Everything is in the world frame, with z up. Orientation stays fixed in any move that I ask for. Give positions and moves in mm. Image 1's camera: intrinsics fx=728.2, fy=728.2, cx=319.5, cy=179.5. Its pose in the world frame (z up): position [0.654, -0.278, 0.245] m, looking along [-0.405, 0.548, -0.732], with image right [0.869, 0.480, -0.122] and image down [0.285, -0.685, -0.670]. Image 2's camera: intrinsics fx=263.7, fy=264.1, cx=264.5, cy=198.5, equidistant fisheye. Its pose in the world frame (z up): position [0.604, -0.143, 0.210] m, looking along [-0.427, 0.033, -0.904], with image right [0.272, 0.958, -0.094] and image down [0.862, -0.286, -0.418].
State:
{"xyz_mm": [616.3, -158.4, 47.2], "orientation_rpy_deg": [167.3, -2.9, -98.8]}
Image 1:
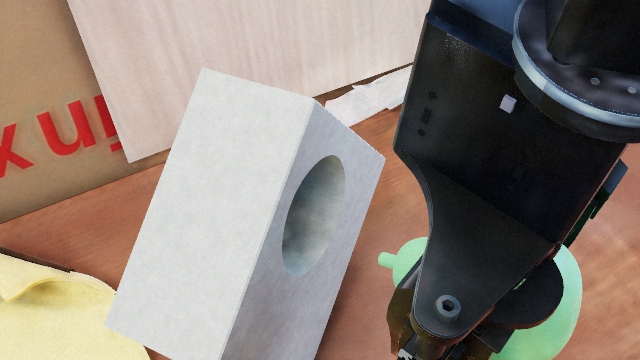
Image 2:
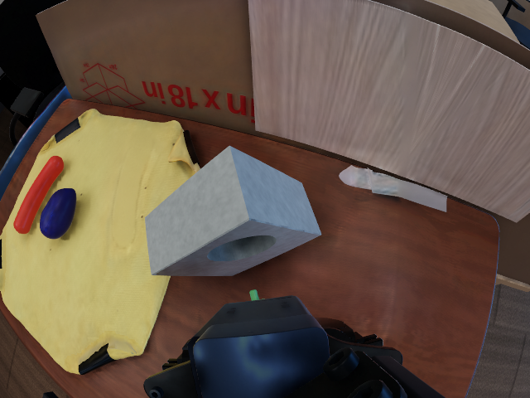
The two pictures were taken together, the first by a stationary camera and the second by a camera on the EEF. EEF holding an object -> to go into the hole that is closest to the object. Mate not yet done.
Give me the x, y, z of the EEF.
[616.3, -158.4, 47.2]
